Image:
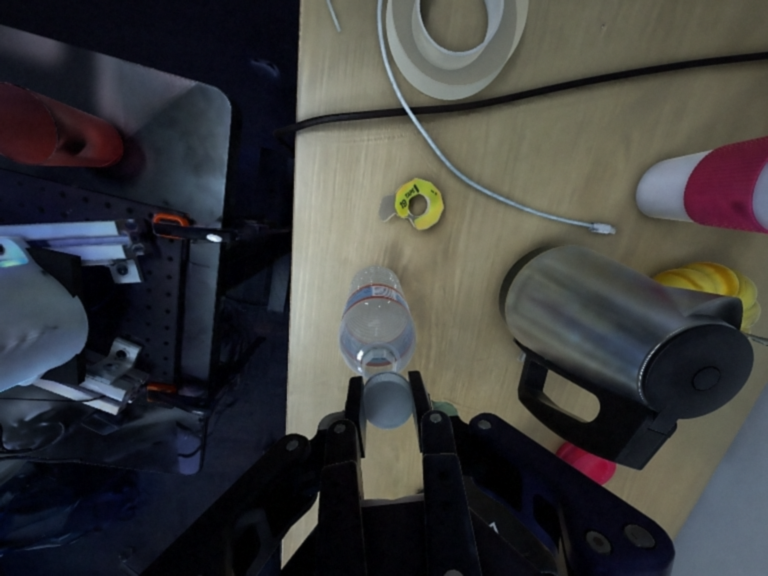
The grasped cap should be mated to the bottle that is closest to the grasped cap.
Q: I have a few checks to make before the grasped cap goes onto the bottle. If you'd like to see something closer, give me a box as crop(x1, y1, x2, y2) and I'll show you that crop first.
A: crop(330, 320, 450, 440)
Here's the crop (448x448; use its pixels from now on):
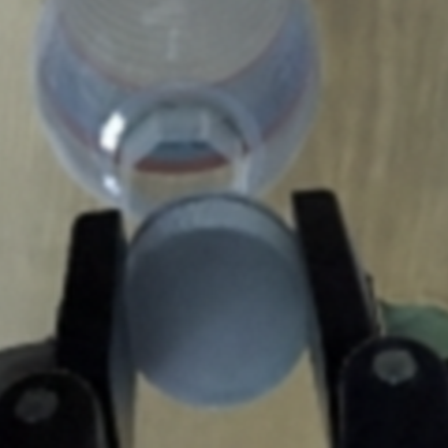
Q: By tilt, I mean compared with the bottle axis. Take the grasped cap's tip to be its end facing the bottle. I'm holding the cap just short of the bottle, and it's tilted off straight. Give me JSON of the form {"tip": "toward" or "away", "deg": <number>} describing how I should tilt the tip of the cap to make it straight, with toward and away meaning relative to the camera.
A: {"tip": "toward", "deg": 13.0}
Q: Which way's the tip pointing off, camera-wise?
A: Away from the camera.
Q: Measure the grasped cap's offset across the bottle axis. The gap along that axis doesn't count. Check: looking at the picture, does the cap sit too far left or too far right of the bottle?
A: Too far right
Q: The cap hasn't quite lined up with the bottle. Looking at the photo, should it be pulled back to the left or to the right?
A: It should be pulled back to the left.
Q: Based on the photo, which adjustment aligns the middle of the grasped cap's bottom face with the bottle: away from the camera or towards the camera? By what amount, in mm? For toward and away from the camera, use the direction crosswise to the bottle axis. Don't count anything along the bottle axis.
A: 0.6 mm away
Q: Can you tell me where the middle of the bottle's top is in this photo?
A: (183, 189)
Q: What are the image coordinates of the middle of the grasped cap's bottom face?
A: (214, 280)
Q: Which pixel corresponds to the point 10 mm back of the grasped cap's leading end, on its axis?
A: (215, 311)
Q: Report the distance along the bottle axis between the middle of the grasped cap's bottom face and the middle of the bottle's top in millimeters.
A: 26.0 mm
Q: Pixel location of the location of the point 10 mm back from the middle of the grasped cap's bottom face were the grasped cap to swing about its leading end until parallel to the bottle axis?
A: (218, 325)
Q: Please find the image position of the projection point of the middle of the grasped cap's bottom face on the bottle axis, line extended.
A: (187, 285)
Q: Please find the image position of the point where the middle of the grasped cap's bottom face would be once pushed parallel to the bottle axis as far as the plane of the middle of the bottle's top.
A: (206, 184)
